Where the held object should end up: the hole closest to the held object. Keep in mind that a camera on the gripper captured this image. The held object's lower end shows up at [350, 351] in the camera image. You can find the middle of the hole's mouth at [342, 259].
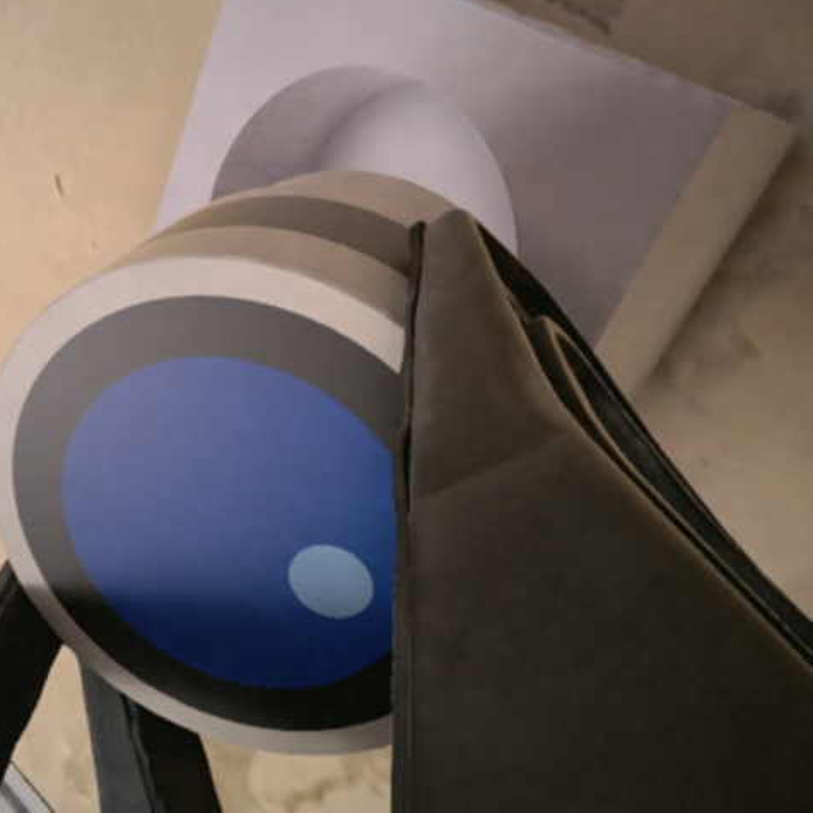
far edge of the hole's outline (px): [207, 285]
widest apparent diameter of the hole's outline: 373 px
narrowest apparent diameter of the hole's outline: 311 px
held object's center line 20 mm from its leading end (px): [310, 414]
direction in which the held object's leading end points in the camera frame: [0.31, -0.42, 0.85]
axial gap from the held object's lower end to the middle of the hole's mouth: 22.8 mm
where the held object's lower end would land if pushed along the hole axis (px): [430, 332]
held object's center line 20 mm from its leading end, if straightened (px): [259, 373]
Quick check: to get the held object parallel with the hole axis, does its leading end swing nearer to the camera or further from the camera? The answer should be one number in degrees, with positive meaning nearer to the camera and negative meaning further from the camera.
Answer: 16
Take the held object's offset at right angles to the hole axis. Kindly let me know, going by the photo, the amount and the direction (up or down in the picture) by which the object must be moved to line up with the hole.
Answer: Up, 13.6 mm
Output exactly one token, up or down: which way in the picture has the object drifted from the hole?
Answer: down
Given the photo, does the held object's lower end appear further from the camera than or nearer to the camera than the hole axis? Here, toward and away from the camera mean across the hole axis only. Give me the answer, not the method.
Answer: nearer
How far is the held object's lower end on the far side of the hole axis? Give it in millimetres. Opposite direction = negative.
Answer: -14.2
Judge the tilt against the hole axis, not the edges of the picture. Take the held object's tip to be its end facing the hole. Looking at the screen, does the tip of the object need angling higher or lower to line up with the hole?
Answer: Lower
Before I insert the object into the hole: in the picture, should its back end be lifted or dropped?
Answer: Lifted
